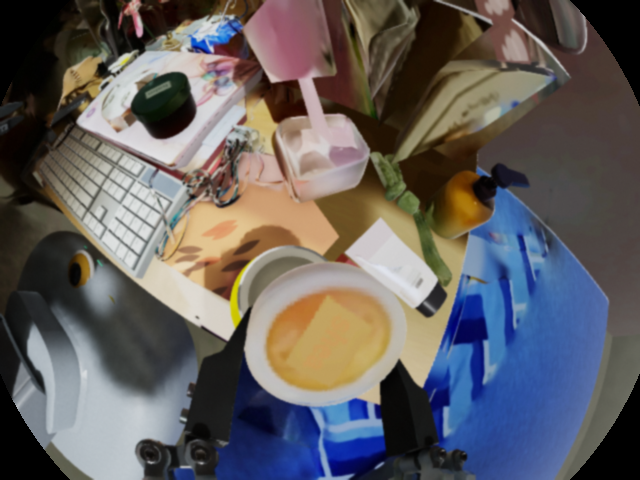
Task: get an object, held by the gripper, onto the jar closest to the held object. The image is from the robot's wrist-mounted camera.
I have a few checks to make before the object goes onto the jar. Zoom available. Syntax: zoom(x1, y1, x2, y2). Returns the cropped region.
zoom(190, 220, 430, 460)
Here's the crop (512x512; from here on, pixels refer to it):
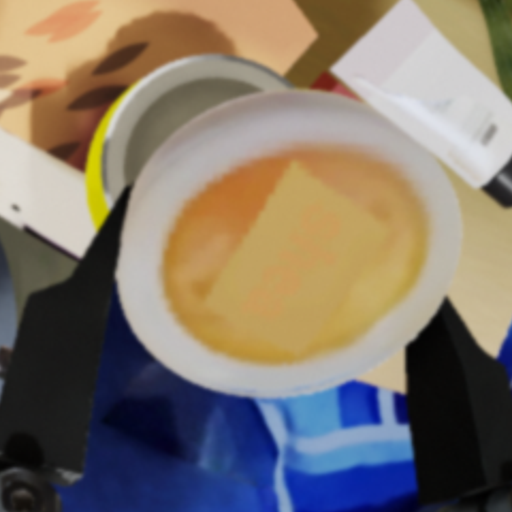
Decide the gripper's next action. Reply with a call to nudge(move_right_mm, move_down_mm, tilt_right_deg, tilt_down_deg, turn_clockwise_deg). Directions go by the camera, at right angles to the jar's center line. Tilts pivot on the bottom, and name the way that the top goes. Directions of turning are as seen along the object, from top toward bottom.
nudge(-15.9, -16.9, -6, -26, 0)
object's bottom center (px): (285, 241)
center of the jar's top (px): (214, 167)
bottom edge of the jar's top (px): (214, 282)
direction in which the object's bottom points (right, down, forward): [-0.18, -0.17, 0.97]
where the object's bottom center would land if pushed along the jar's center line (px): (275, 231)
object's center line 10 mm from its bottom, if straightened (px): (290, 247)
